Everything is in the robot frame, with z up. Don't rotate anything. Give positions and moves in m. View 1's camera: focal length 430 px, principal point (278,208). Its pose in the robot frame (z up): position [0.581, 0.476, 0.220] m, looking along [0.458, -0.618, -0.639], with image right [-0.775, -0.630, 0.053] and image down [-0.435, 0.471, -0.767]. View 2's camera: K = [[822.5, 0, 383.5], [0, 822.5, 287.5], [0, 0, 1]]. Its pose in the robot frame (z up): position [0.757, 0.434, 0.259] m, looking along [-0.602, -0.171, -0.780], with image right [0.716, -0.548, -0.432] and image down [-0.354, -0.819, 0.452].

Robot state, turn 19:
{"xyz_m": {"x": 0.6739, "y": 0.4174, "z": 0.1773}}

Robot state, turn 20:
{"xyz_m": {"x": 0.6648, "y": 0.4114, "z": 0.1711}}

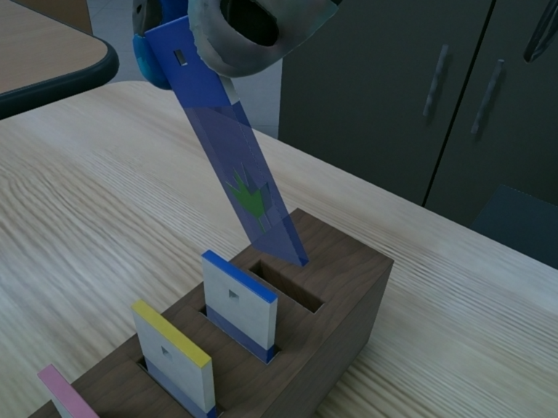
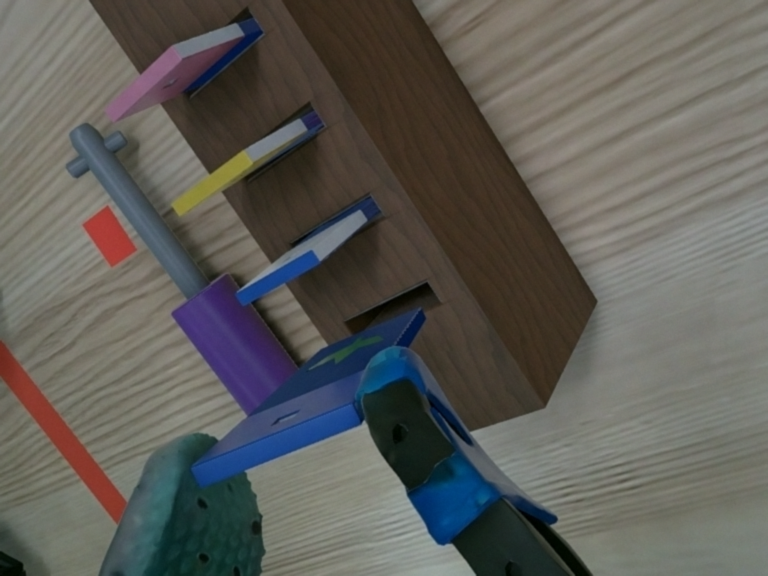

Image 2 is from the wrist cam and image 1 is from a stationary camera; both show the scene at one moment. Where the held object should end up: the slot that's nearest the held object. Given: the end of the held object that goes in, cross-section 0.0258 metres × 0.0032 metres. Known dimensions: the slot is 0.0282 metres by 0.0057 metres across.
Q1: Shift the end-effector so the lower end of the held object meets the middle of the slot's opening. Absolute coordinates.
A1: {"x": 0.6615, "y": 0.4108, "z": 0.1577}
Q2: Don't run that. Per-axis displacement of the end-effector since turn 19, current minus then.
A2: {"x": -0.0091, "y": -0.0060, "z": -0.0062}
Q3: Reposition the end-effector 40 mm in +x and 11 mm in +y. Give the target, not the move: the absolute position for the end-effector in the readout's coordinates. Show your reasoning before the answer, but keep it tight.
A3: Now at {"x": 0.6648, "y": 0.4114, "z": 0.1711}
Move by {"x": 0.0400, "y": 0.0110, "z": 0.0000}
x: 0.6648 + 0.0400 = 0.7048
y: 0.4114 + 0.0110 = 0.4224
z: 0.1711 + 0.0000 = 0.1711
Final answer: {"x": 0.7048, "y": 0.4224, "z": 0.1711}
